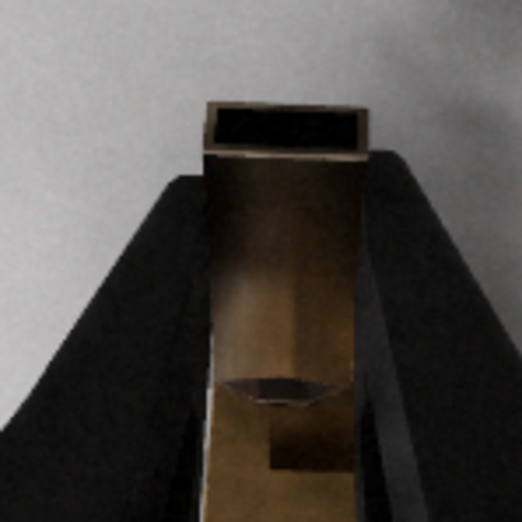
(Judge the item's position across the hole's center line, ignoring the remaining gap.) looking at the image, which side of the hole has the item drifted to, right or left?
left

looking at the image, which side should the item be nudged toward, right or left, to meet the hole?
right

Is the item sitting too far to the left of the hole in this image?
Yes

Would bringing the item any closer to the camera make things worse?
No

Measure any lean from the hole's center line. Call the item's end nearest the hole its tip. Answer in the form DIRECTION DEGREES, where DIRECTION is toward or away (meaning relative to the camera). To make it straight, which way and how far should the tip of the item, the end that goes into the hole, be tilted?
toward 9

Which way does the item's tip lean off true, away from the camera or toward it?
Away
